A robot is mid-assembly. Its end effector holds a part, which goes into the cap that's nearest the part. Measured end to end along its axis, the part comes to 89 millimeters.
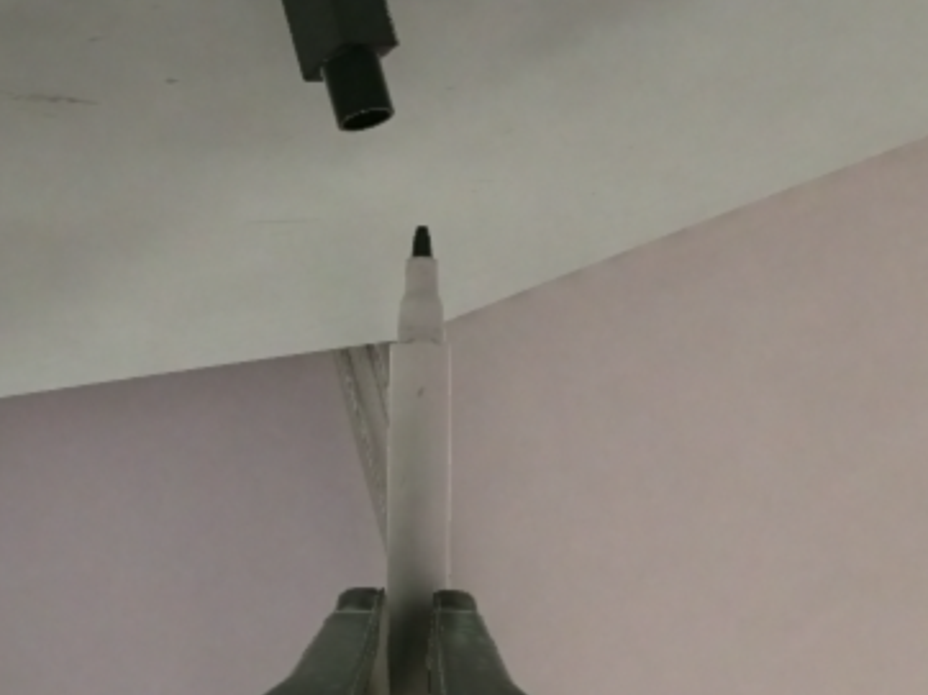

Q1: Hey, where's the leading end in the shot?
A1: (422, 226)
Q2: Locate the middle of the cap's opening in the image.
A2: (366, 120)
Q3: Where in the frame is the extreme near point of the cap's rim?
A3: (363, 112)
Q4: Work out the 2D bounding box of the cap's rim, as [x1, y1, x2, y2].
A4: [342, 109, 389, 130]
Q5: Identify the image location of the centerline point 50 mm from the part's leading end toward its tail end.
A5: (417, 559)
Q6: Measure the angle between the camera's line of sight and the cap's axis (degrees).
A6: 70°
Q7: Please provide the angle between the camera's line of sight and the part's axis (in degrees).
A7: 76°
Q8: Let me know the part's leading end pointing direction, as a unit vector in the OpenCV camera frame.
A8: [0.01, -1.00, 0.08]
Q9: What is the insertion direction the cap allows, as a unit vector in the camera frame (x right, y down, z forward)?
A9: [-0.27, -0.96, 0.07]
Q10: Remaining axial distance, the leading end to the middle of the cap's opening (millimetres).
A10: 18.0 mm
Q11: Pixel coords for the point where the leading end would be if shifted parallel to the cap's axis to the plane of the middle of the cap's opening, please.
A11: (390, 118)
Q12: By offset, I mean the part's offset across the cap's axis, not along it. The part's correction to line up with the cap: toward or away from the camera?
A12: Toward
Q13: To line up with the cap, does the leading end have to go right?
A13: No
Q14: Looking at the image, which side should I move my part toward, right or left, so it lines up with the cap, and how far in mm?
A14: Left, 3.7 mm
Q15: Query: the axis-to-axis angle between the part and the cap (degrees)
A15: 16°
